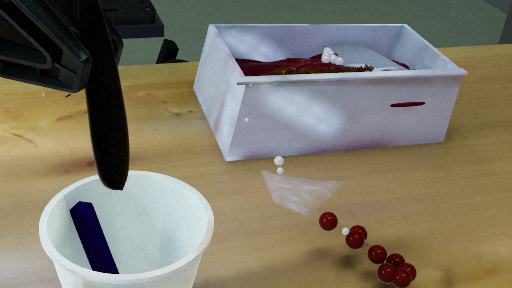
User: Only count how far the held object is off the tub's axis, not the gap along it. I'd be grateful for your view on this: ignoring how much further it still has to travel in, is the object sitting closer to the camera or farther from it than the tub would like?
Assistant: closer
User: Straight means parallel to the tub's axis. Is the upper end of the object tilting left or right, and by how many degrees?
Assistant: Left, 5 degrees
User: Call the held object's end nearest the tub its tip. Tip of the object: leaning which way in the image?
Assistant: Right
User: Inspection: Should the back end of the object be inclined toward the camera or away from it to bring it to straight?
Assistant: The back end should be inclined 2° away from the camera.
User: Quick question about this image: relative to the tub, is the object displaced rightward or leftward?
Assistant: It's displaced leftward.
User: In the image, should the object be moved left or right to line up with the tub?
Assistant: Right
